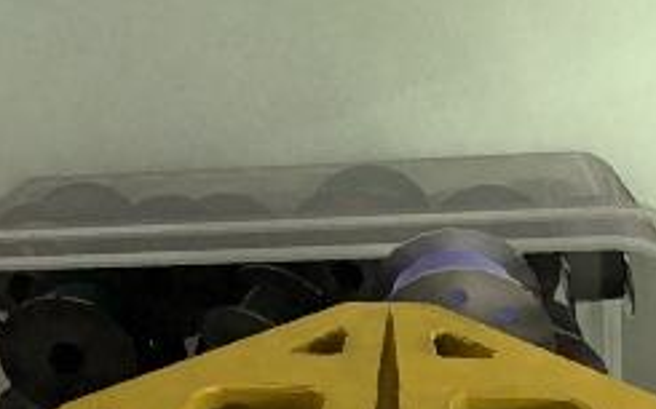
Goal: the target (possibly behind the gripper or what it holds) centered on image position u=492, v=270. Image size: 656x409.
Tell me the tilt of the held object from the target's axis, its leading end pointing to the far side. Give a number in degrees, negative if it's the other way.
0.6

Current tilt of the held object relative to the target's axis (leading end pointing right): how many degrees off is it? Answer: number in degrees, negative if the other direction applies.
-4.1

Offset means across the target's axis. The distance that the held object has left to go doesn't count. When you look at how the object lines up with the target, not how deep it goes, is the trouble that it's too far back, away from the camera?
No

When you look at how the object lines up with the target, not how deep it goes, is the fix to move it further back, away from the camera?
Yes

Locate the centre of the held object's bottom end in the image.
[453, 305]

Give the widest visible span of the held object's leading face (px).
174

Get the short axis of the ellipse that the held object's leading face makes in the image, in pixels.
149

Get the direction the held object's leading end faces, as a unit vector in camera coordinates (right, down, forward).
[0.04, -0.29, 0.96]

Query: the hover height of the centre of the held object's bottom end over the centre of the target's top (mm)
28

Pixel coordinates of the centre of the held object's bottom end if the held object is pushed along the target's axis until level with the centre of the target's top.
[449, 193]
